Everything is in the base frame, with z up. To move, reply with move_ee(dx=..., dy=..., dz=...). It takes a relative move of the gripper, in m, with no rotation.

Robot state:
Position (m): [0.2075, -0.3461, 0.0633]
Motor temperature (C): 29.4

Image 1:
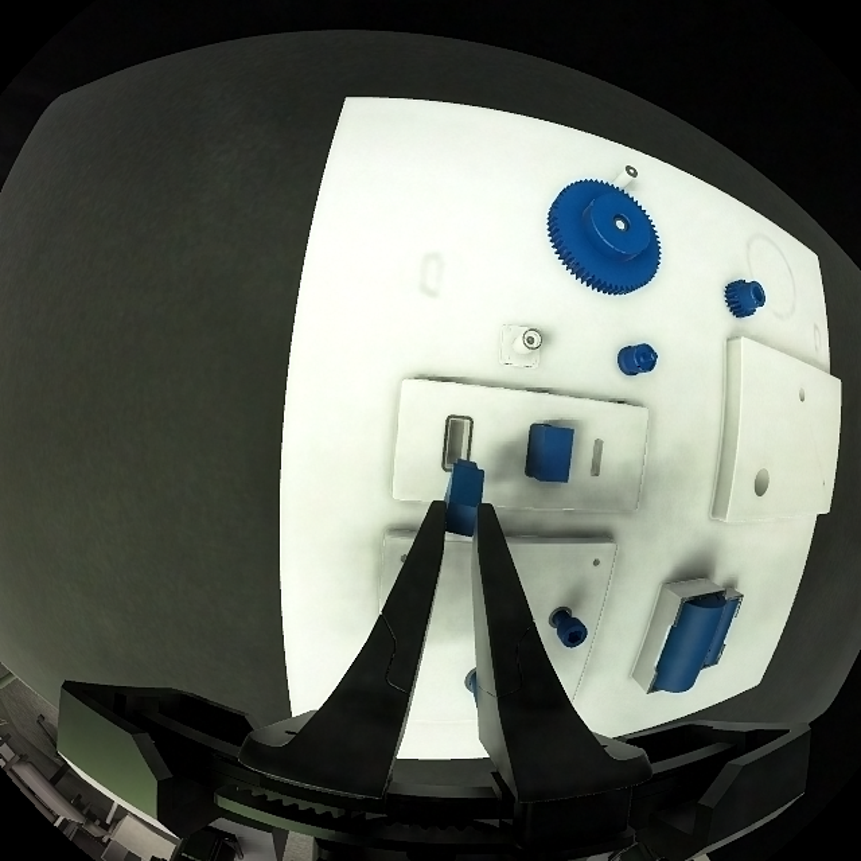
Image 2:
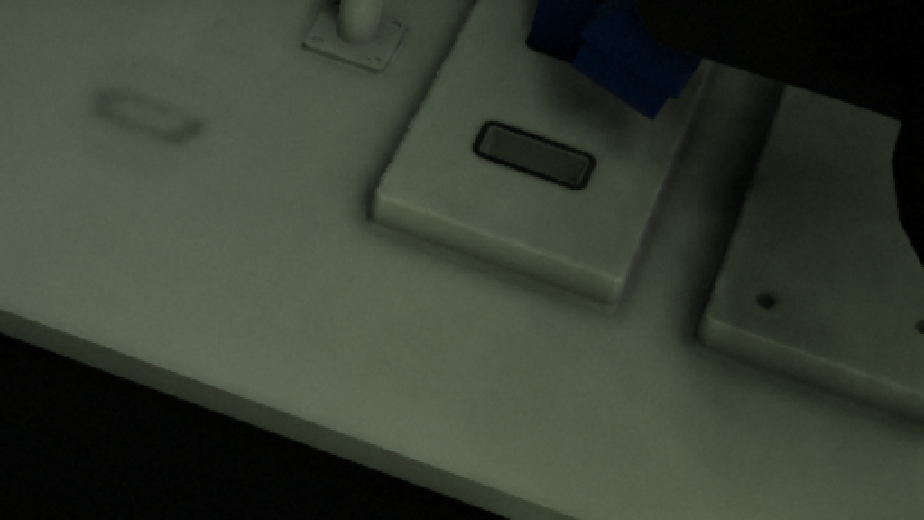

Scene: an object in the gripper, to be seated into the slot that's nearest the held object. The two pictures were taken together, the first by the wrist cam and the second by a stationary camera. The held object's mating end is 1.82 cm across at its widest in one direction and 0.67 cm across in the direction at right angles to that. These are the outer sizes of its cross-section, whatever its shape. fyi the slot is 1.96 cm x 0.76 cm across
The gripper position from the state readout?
[0.2075, -0.3461, 0.0633]
